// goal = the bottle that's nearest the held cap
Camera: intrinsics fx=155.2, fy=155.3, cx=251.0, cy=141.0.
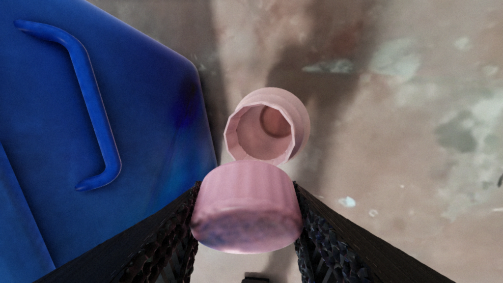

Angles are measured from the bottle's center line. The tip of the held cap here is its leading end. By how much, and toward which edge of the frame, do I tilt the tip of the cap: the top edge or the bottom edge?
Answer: 25.9° toward the bottom edge

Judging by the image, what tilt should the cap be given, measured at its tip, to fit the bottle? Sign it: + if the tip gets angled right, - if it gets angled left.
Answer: 13.1°

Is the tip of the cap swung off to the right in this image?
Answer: No.

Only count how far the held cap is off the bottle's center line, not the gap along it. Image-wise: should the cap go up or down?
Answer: Up

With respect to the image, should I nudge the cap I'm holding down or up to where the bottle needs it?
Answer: up

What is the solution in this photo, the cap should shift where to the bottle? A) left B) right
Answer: B

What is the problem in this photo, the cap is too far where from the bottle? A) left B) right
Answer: A
